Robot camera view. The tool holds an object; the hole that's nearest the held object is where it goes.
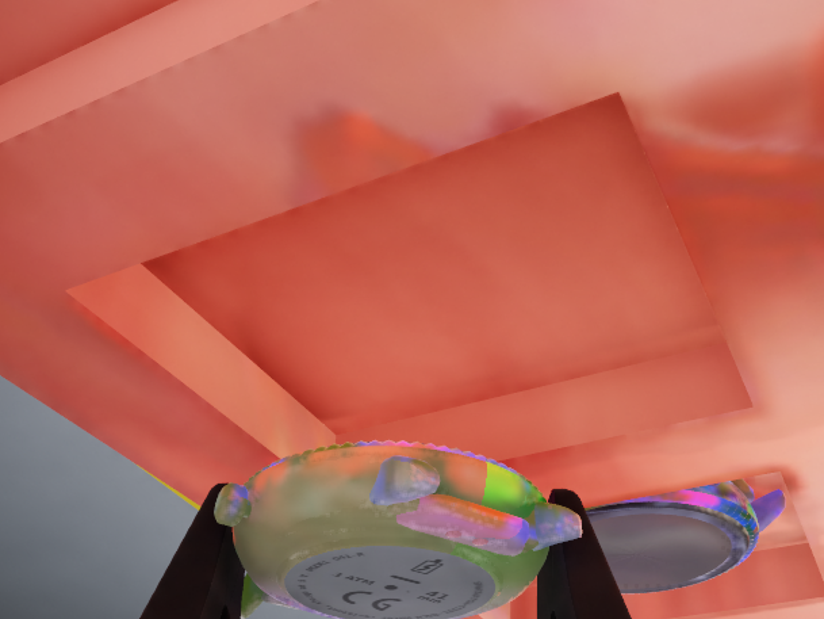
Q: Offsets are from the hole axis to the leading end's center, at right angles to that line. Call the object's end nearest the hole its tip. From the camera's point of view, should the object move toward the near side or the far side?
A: Toward the near side.

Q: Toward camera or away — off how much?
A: 22 mm away from the camera.

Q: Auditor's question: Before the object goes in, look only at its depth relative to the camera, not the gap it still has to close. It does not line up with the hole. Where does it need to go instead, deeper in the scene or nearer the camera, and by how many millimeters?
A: Nearer the camera, 22 mm

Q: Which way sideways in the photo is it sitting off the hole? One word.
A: left
